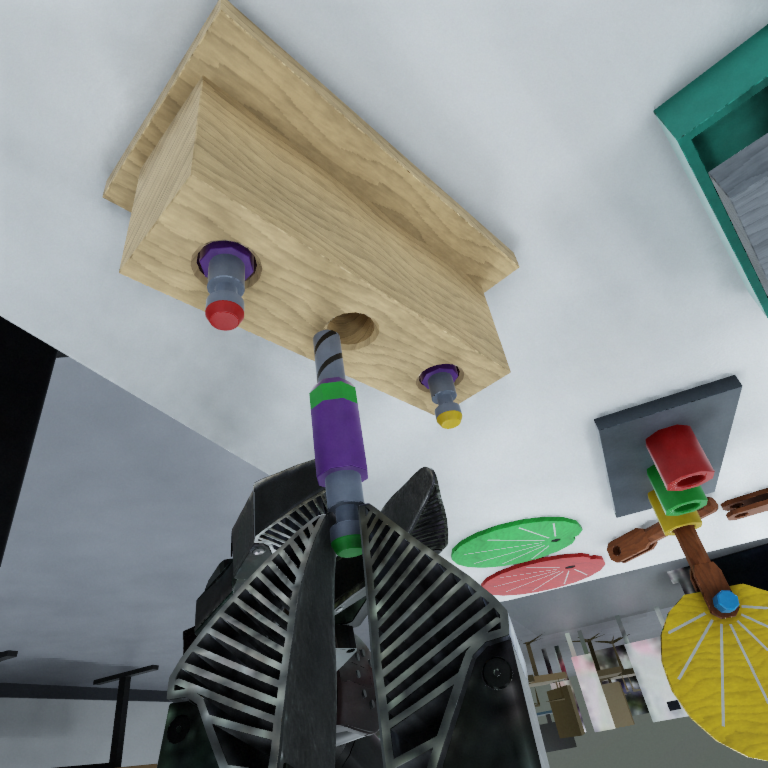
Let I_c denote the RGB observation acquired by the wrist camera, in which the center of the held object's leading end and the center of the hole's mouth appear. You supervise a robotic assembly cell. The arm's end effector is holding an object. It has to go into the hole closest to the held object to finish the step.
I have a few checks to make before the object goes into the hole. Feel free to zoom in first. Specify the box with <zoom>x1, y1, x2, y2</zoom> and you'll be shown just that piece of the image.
<zoom>210, 270, 410, 470</zoom>
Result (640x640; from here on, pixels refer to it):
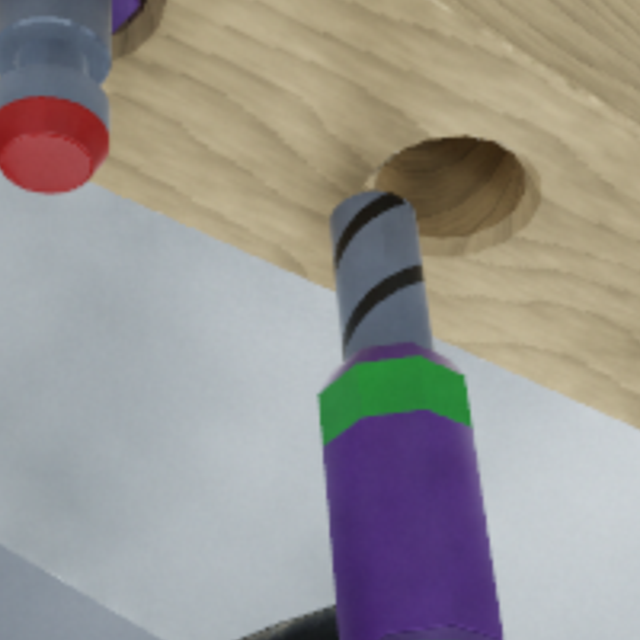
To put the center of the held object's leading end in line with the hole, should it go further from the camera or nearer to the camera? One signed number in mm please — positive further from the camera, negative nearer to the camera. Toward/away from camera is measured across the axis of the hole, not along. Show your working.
Leading end at (370, 198), hole at (451, 199)
Gap along the axis ≈ 1.5 mm
Pushed straight in, it lands at (369, 187)
Its miss has a component of 20.3 px nearer to the camera
Scale that way ≈ 6.22 px/mm
Offset = 20.3 / 6.22 = 3.3 mm
Final answer: 3.3
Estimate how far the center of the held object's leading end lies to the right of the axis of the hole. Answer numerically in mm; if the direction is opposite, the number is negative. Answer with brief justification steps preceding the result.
Leading end at (370, 198), hole at (451, 199)
Gap along the axis ≈ 1.5 mm
Pushed straight in, it lands at (369, 187)
Its miss has a component of 81.0 px to the left
Scale that way ≈ 9.44 px/mm
Offset = 81.0 / 9.44 = 8.6 mm
Final answer: -8.6
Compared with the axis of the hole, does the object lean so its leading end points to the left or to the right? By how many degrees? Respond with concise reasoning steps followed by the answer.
Leading end at (370, 198)
50 mm back along its center line: (420, 625)
If it were straight, that would be at (412, 627)
The difference has a component of 7.8 px to the right
At about 11.41 px/mm, that's 7.8 / 11.41 = 0.7 mm
Its back end leans asin(0.7 / 50) = 1° that way, so its leading end points to the left
Final answer: Left, 1°
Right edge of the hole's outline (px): (537, 189)
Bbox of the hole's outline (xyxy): [365, 139, 536, 254]
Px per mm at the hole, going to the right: 9.3
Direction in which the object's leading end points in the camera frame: [-0.15, -0.81, 0.57]
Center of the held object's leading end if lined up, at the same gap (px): (453, 209)
